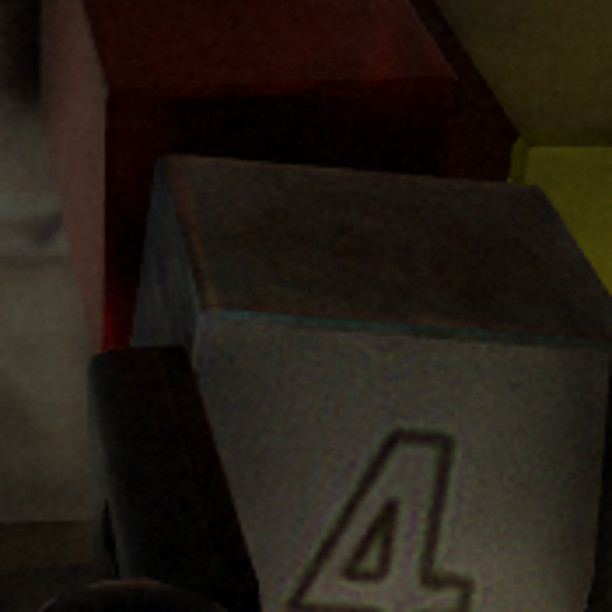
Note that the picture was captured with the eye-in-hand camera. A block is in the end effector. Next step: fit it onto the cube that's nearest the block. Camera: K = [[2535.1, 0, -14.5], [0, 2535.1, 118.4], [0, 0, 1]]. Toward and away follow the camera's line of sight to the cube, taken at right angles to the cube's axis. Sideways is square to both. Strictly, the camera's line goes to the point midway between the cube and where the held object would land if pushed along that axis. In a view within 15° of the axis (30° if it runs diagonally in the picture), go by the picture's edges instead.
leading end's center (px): (321, 344)
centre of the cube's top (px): (279, 246)
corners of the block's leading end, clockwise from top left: (156, 149), (545, 182), (476, 527), (106, 500)
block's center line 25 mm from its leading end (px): (384, 509)
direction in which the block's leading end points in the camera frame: [-0.04, -0.36, 0.93]
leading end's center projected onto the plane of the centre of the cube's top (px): (282, 245)
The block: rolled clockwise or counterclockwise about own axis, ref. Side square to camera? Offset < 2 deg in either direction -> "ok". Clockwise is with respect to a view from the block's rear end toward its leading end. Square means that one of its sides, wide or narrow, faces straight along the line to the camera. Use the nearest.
clockwise
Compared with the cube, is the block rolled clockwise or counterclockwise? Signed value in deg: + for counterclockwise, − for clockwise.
-7
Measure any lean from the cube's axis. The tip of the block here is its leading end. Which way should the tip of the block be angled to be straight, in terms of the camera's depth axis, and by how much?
Toward the camera, 4°
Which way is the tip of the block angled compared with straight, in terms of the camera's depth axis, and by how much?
Away from the camera, 4°
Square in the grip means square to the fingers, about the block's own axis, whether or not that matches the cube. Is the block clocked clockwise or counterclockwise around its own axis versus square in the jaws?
clockwise
